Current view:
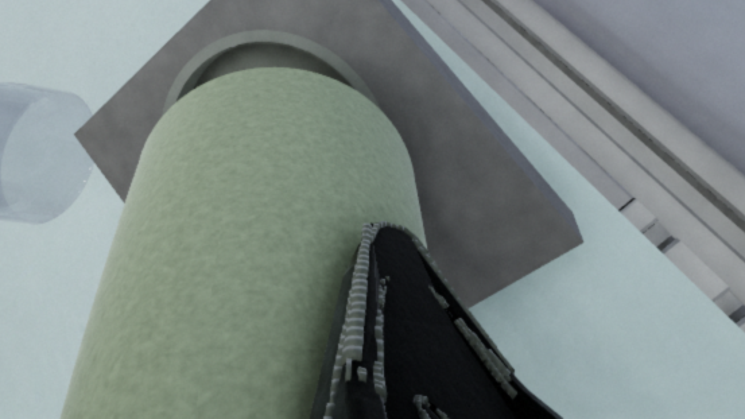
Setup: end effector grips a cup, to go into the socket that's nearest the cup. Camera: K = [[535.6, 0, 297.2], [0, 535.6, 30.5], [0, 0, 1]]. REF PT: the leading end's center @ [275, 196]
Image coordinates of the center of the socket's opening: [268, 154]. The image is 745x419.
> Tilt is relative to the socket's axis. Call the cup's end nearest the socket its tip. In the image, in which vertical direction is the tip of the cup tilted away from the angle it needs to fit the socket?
Up

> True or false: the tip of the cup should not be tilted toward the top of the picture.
True

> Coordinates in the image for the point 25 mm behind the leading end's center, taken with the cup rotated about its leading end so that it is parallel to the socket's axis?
[240, 237]

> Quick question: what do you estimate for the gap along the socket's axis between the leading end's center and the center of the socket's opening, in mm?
34

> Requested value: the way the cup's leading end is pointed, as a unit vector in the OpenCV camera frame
[0.00, -0.28, 0.96]

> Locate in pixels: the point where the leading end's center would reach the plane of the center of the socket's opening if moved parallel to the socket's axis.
[310, 157]

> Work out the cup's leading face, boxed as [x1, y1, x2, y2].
[136, 66, 414, 309]

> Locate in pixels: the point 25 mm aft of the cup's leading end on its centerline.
[271, 254]

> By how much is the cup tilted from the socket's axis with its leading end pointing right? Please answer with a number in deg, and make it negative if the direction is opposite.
-18

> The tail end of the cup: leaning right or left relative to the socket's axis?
right

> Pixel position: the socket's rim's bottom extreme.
[269, 260]

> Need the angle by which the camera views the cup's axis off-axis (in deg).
34

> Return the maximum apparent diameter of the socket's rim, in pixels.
229

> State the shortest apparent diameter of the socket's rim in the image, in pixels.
201
